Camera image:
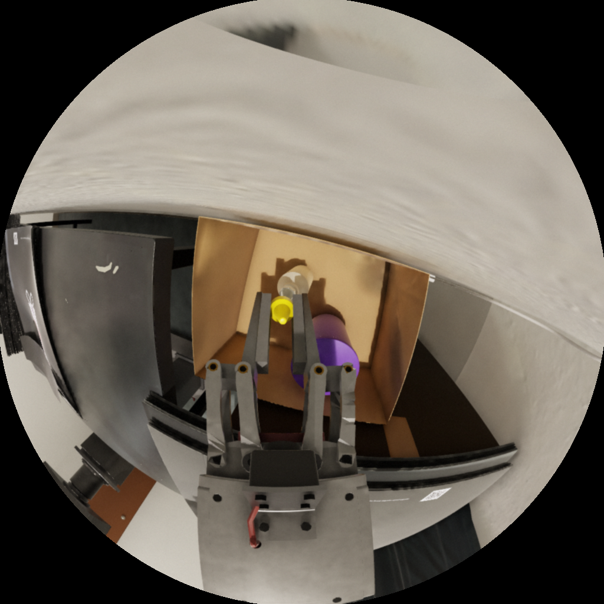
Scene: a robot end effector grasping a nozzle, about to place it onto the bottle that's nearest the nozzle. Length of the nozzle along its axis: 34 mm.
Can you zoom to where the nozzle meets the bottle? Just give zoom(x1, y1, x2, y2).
zoom(230, 250, 330, 350)
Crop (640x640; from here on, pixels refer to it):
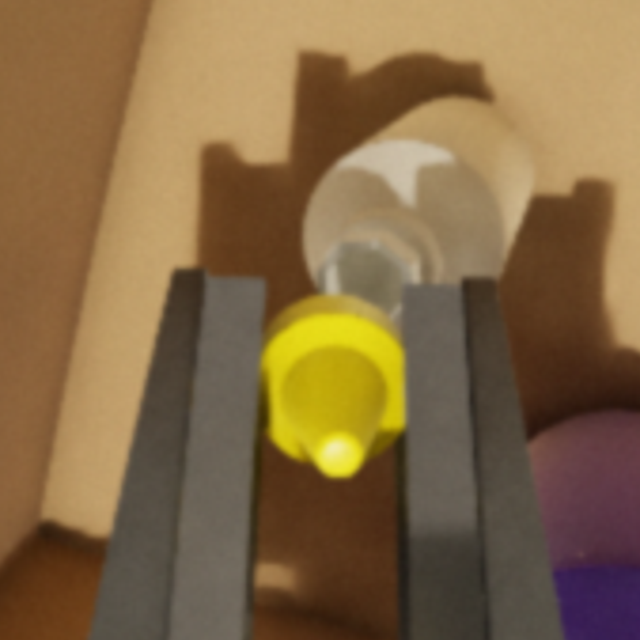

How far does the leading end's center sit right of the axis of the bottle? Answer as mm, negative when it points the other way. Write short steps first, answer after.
Leading end at [331, 366], bottle at [364, 289]
Gap along the axis ≈ 26.5 mm
Pushed straight on, it lands at [368, 316]
Its miss has a component of 3.4 px right
Scale that way ≈ 6.6 px/mm
Offset = 3.4 / 6.6 = 0.5 mm
=> 0.5

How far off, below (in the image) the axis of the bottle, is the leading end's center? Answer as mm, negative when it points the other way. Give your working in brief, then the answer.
Leading end at [331, 366], bottle at [364, 289]
Gap along the axis ≈ 26.5 mm
Pushed straight on, it lands at [368, 316]
Its miss has a component of 27.0 px down in the image
Scale that way ≈ 6.52 px/mm
Offset = 27.0 / 6.52 = 4.1 mm
=> 4.1

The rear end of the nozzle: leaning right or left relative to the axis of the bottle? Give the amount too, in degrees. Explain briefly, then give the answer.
Leading end at [331, 366]
30 mm back along its center line: [338, 444]
If it were straight, that would be at [275, 444]
The difference has a component of 60.8 px right
At about 8.88 px/mm, that's 60.8 / 8.88 = 6.8 mm
Its rear end leans asin(6.8 / 30) = 13° that way, so its leading end points left
=> right, 13°
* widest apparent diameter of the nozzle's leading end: 153 px
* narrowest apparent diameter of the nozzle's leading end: 145 px
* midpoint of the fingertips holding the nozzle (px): [331, 340]
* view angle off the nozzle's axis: 16°
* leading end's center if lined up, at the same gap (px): [327, 336]
